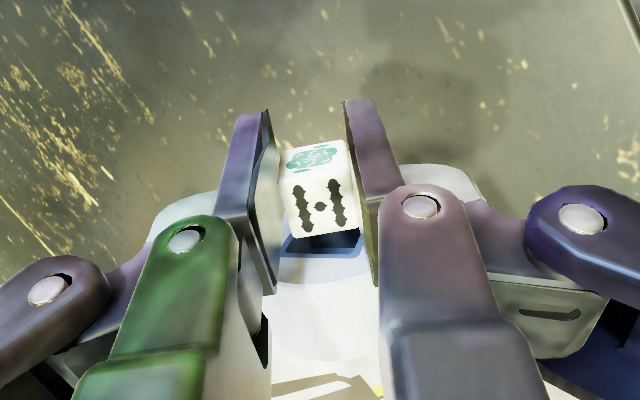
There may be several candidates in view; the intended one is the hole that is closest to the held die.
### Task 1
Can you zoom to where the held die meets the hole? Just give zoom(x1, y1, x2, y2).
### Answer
zoom(260, 150, 410, 300)
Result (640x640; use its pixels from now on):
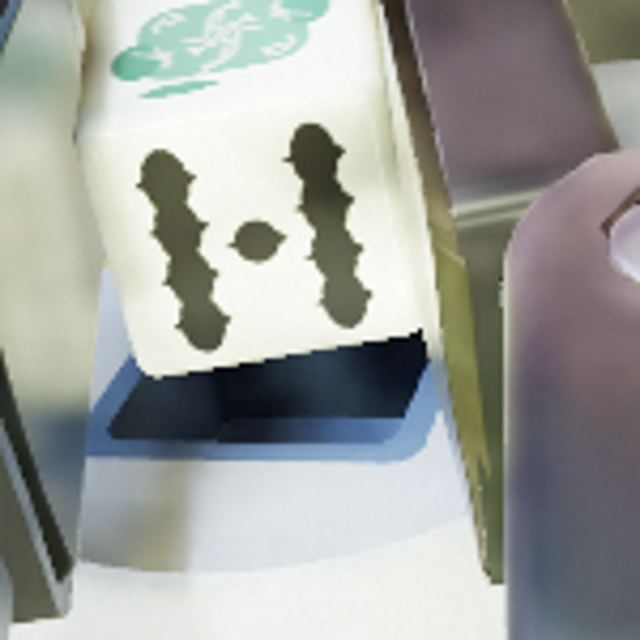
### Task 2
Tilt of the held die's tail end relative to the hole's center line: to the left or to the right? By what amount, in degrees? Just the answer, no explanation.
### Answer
1° left
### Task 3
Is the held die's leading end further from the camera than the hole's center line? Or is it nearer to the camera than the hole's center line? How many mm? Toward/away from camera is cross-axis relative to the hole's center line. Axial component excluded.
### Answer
0 mm
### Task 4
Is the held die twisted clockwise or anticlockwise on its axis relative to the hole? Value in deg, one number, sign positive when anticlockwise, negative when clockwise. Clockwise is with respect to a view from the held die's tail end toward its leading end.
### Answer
18
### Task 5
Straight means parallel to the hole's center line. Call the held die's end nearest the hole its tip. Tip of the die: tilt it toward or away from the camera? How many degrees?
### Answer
Toward, 7°
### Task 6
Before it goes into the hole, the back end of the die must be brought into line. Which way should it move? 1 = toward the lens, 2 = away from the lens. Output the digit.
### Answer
2
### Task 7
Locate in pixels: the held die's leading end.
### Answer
(280, 281)
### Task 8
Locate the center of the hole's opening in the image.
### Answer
(286, 360)
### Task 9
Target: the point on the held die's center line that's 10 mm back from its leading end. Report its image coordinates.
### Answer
(247, 130)
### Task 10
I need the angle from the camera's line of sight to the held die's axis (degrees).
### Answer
56
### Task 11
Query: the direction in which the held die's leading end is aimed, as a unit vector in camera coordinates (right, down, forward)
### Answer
[0.18, 0.83, 0.52]
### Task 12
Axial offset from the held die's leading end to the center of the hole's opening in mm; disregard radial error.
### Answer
5 mm
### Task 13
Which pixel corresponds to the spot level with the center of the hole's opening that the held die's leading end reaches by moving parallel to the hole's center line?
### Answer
(296, 360)
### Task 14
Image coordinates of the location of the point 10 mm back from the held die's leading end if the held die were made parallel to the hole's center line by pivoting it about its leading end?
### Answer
(248, 121)
